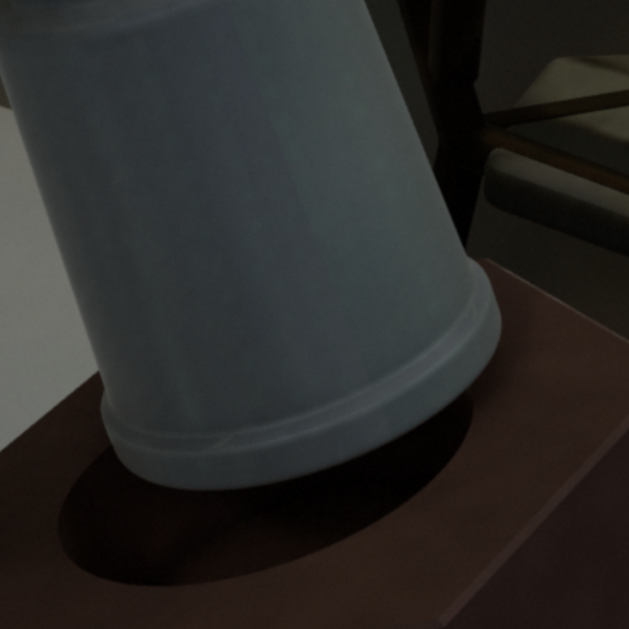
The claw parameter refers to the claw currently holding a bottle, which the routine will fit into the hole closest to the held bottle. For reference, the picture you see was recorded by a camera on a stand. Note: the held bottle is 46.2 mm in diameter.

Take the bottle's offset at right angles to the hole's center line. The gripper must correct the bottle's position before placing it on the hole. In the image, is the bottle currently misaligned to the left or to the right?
To the right
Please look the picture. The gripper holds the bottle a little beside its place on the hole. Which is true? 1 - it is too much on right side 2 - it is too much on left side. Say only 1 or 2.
1
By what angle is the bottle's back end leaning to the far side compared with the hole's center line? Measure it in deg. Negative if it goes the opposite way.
0.0
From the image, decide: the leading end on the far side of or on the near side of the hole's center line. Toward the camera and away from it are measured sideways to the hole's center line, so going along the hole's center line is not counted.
Far side
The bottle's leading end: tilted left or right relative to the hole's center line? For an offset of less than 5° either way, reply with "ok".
ok
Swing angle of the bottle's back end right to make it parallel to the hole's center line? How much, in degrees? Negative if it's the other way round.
0.5
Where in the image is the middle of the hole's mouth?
x=263, y=460
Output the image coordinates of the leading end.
x=307, y=381
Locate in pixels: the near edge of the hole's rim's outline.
x=296, y=559
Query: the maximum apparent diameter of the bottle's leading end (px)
408 px
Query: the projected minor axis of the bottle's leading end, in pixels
172 px
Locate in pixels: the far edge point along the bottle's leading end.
x=278, y=307
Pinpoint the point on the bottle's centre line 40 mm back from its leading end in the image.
x=190, y=61
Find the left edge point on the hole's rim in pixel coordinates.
x=58, y=535
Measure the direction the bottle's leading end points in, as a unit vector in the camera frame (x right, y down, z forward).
[0.31, 0.85, 0.43]
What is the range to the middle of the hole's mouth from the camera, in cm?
28.1 cm
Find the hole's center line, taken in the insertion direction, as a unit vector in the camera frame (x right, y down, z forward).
[0.30, 0.85, 0.43]
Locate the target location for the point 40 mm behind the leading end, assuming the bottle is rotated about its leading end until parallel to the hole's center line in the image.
x=192, y=60
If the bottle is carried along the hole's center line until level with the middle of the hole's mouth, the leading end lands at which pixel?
x=317, y=410
